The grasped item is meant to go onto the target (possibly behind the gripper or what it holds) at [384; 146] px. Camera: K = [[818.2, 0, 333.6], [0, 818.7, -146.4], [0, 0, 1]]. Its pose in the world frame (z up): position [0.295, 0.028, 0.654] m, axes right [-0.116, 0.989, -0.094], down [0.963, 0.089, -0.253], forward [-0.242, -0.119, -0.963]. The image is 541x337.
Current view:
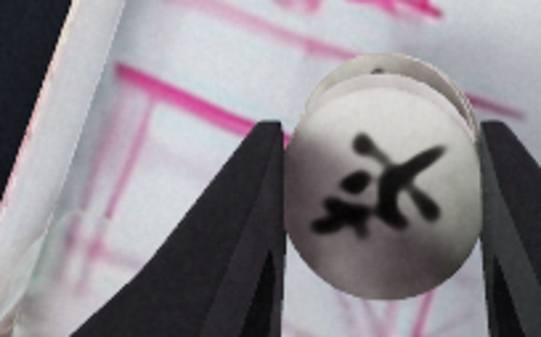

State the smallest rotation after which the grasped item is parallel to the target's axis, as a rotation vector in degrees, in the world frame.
[3, -10, 0]
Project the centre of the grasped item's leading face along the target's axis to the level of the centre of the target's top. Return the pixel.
(384, 164)
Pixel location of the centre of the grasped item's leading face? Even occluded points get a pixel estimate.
(382, 169)
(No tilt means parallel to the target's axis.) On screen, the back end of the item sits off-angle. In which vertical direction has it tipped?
Down
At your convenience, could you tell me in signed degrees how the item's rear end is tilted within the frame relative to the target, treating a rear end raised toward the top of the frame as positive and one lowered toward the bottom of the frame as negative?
-10°
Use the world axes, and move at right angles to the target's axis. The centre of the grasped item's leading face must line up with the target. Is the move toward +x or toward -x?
-x
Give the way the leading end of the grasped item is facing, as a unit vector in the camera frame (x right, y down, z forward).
[0.06, 0.08, 0.99]
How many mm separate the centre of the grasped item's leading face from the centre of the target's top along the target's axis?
Can't tell exactly when looking along the axis: roughly 1 to 15 mm. A side view would settle it.
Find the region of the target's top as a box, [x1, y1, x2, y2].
[295, 53, 475, 244]
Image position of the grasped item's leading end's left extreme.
(287, 169)
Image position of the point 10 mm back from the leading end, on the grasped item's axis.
(382, 193)
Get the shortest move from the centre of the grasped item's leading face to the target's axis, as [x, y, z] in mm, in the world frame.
[-2.4, -0.2, 0.0]
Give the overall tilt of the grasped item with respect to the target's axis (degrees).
10°
